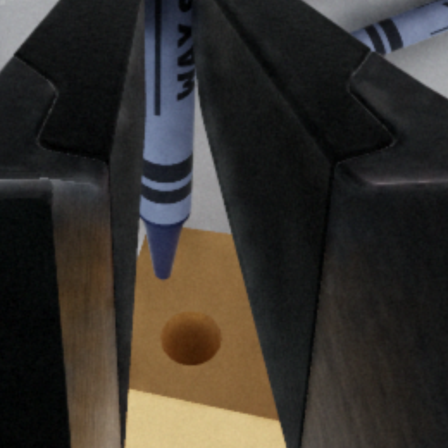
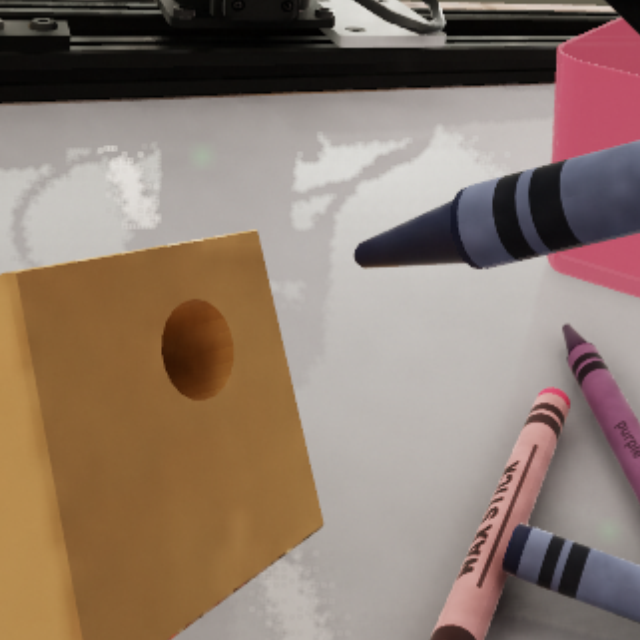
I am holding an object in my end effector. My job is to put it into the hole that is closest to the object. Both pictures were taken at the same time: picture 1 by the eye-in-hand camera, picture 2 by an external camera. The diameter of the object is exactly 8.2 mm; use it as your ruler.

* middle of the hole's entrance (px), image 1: x=190, y=337
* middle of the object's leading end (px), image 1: x=162, y=275
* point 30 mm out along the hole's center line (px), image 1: x=170, y=203
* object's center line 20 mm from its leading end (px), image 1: x=164, y=174
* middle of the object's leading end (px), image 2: x=359, y=256
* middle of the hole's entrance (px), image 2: x=199, y=348
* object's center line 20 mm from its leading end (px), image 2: x=530, y=213
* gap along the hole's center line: 19 mm
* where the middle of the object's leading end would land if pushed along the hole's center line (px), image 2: x=201, y=306
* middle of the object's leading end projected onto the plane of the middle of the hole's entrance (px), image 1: x=176, y=357
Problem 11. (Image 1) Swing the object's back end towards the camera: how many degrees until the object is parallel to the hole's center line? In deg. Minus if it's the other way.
0
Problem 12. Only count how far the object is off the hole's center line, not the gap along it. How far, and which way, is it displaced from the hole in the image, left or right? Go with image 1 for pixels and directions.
3 mm left
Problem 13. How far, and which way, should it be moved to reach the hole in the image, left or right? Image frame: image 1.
3 mm right
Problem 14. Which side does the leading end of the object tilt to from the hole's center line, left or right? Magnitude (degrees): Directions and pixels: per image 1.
left, 7°
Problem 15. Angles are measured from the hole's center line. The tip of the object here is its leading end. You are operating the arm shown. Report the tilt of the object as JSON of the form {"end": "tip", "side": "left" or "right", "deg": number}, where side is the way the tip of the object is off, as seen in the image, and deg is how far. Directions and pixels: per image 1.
{"end": "tip", "side": "left", "deg": 7}
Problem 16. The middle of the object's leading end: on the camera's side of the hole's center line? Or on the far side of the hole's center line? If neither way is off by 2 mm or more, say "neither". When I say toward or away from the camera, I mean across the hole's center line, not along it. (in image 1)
camera's side
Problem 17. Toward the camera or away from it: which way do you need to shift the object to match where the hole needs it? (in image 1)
Away
